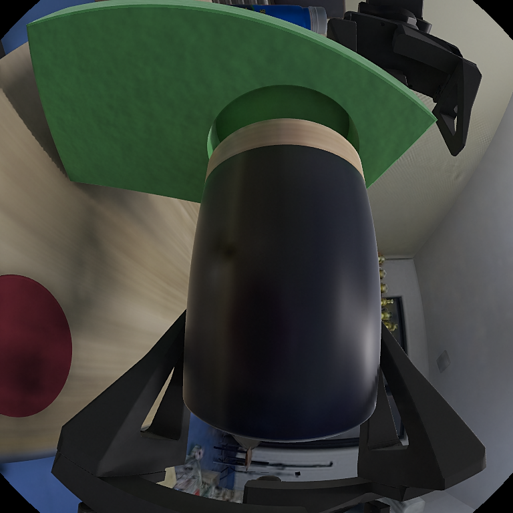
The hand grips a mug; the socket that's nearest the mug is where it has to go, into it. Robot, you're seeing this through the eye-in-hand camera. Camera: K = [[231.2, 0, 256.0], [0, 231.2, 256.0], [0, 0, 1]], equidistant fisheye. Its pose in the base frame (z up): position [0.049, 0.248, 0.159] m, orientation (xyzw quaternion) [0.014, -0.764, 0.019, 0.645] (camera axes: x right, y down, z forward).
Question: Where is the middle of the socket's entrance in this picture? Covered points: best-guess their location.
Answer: (283, 156)
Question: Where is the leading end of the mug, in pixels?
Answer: (284, 173)
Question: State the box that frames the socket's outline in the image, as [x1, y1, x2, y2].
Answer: [207, 85, 359, 203]
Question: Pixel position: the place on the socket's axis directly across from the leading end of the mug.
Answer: (283, 168)
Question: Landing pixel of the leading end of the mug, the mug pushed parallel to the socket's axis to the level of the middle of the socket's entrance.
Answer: (284, 161)
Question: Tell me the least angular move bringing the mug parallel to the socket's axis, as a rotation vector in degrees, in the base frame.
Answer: [1, 0, -10]
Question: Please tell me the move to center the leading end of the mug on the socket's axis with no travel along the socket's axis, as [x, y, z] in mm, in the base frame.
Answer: [3.3, -1.4, -0.2]
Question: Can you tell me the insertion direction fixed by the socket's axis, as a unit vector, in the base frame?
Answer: [-0.39, -0.92, 0.00]
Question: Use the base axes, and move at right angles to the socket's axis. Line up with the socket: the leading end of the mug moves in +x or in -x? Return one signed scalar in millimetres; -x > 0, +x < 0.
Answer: -3.3
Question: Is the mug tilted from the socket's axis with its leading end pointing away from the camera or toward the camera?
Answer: toward
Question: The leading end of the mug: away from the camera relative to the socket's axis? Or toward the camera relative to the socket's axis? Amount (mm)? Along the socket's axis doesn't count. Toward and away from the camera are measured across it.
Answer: 3.6 mm away
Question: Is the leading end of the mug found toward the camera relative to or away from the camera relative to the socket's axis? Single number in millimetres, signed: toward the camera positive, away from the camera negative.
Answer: -3.6
